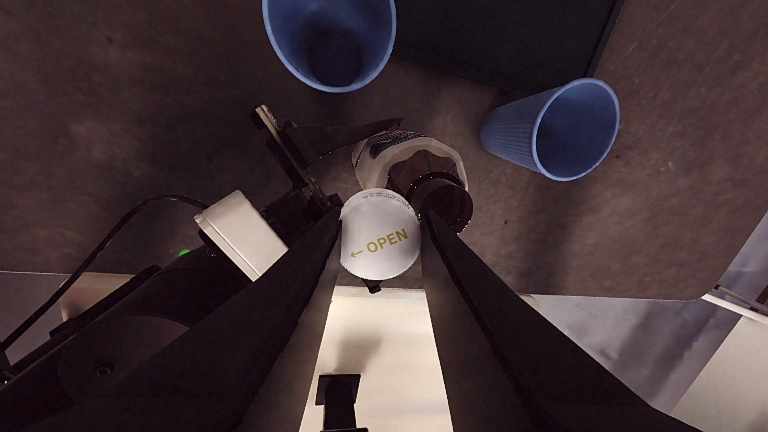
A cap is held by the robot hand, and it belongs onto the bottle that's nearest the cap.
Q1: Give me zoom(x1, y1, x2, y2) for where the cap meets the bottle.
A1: zoom(190, 42, 580, 432)
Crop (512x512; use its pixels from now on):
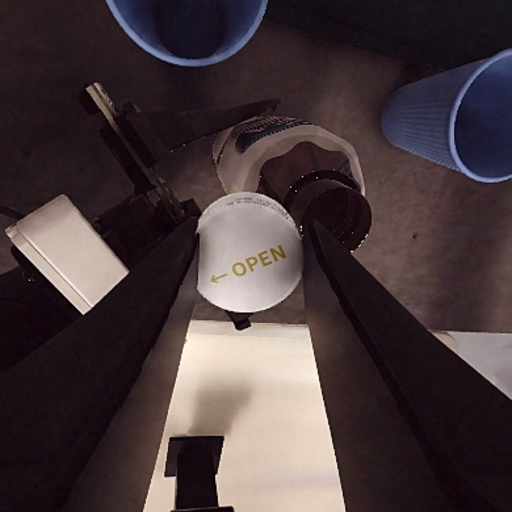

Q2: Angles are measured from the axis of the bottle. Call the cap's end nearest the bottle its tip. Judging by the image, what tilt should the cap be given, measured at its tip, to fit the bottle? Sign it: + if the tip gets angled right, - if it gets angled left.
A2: -8°
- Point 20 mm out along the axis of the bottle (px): [367, 248]

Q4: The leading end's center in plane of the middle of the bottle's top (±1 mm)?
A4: No
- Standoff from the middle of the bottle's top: 6.0 mm
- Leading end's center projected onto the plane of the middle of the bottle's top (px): [242, 234]
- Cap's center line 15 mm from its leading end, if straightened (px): [254, 263]
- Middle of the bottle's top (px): [336, 224]
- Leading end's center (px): [245, 241]
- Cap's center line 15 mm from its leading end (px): [246, 264]

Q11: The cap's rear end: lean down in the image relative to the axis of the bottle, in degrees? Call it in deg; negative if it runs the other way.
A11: 1

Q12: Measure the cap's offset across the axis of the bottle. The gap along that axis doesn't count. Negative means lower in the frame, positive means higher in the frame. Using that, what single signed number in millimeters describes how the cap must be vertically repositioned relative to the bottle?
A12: +1.4 mm

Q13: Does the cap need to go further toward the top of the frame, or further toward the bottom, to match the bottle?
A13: Further toward the top
